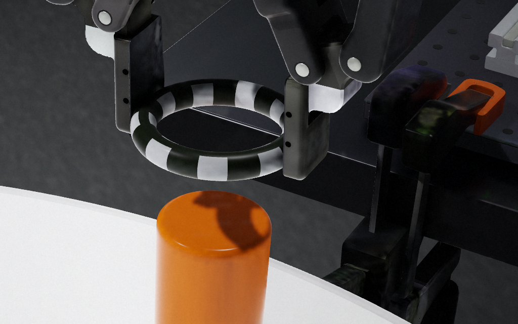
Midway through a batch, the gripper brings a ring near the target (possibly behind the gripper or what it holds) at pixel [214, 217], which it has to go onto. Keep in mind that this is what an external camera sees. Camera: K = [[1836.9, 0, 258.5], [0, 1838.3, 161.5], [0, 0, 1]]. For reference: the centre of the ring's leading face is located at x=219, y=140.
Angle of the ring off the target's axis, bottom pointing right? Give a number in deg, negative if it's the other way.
1
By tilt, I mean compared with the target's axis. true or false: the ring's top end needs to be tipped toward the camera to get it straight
true
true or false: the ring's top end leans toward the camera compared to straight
false
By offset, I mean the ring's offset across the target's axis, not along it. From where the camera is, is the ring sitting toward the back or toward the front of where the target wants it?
front
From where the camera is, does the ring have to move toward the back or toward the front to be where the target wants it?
back
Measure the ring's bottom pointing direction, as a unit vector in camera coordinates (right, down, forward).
[-0.04, 0.86, 0.50]
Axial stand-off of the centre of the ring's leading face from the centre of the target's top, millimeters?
33 mm
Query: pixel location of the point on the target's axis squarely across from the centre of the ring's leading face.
x=218, y=137
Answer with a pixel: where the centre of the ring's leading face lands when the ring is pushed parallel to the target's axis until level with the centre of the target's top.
x=214, y=220
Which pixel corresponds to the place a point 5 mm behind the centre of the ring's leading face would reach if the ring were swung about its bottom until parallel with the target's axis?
x=219, y=127
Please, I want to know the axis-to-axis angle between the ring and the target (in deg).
2°
